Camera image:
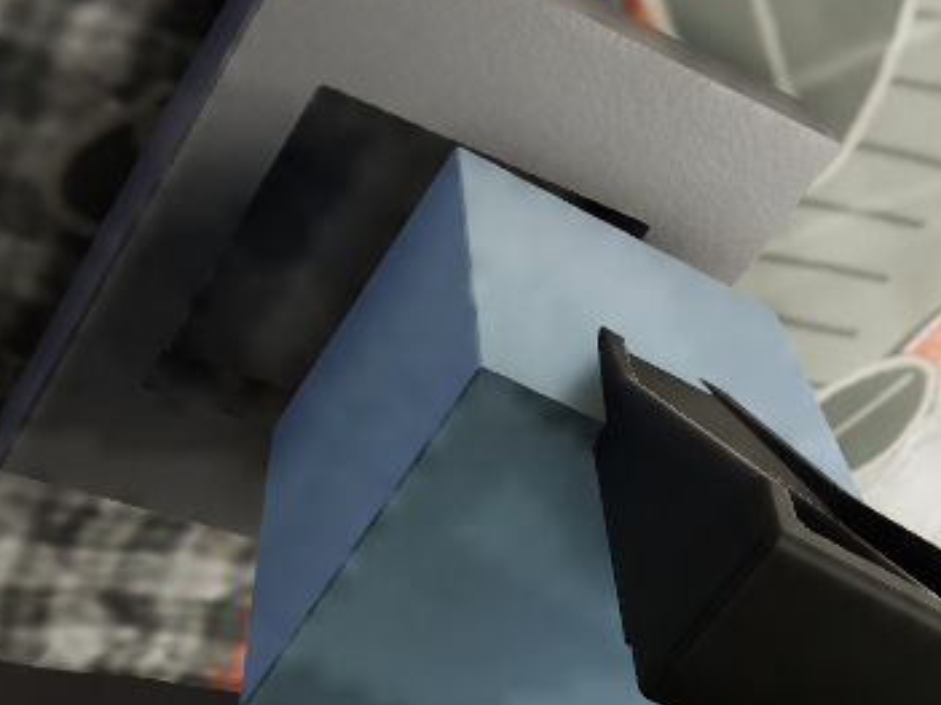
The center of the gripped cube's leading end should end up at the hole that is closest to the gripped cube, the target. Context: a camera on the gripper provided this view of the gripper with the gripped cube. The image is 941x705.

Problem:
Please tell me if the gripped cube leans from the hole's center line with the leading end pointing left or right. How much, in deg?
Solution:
Right, 6.7°
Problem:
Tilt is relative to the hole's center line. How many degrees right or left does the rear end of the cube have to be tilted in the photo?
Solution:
6.7° right.
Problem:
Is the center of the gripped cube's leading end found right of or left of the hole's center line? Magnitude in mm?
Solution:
Right, 16 mm
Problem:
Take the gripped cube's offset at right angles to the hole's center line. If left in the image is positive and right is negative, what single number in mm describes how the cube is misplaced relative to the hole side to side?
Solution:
-16 mm
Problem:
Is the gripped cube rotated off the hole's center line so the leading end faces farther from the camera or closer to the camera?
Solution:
Farther
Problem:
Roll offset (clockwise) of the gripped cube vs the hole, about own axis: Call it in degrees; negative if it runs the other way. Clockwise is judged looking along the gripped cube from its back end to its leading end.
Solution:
0.4
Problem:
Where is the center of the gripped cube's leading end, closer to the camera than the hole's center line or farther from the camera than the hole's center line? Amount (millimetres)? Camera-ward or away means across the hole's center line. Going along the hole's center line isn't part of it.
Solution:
Farther, 14 mm
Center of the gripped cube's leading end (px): (522, 369)
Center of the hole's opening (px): (399, 305)
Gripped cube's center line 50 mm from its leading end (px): (555, 585)
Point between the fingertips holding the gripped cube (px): (522, 449)
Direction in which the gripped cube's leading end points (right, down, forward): [-0.08, -0.42, 0.91]
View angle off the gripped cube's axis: 34.3°
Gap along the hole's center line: 8 mm
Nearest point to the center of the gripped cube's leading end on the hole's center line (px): (407, 333)
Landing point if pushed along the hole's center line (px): (512, 341)
